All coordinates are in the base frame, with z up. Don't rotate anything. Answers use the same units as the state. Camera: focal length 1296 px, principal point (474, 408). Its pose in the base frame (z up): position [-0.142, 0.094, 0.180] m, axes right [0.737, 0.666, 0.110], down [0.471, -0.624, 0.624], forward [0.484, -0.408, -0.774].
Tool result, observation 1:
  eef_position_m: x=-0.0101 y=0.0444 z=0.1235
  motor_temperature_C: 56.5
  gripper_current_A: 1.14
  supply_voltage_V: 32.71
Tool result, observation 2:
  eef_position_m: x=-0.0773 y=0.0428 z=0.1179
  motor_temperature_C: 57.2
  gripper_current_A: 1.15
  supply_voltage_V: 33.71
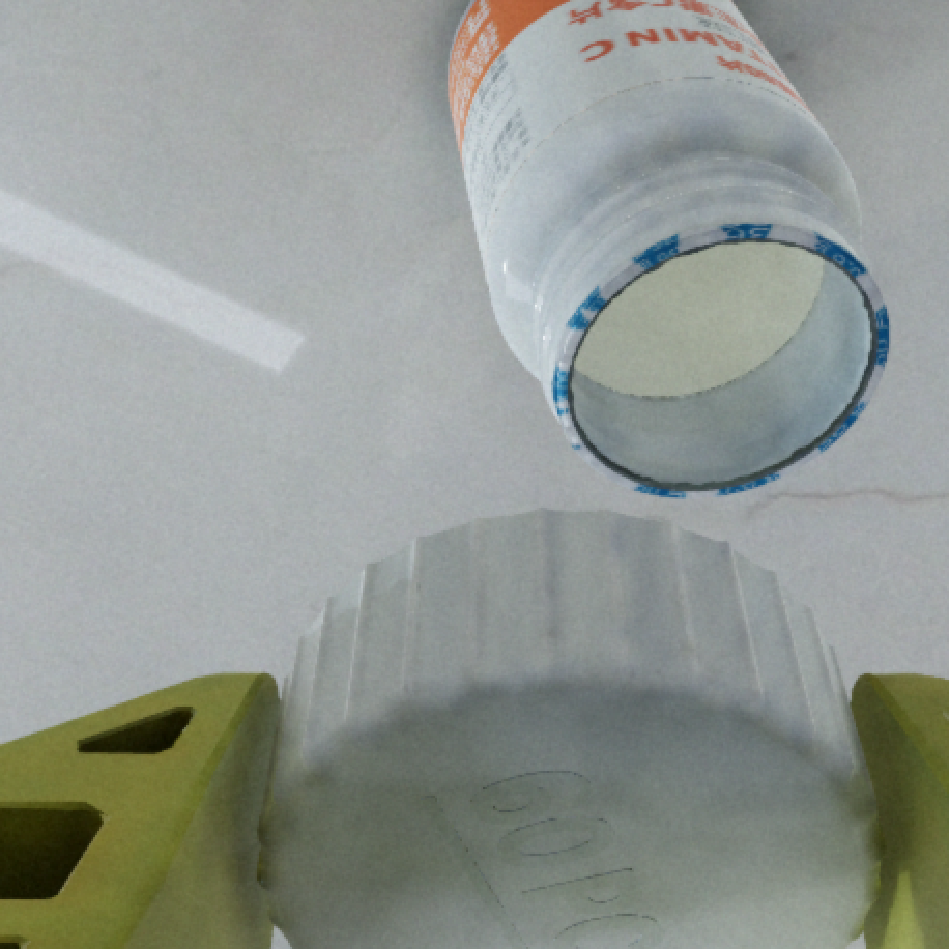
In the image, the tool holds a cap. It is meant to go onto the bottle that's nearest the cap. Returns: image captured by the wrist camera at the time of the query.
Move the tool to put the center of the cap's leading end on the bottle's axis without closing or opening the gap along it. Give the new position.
x=-0.0584 y=0.0579 z=0.1179

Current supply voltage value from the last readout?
33.71 V

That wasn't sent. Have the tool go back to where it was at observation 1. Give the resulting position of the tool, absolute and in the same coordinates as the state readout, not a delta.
x=-0.0101 y=0.0444 z=0.1235
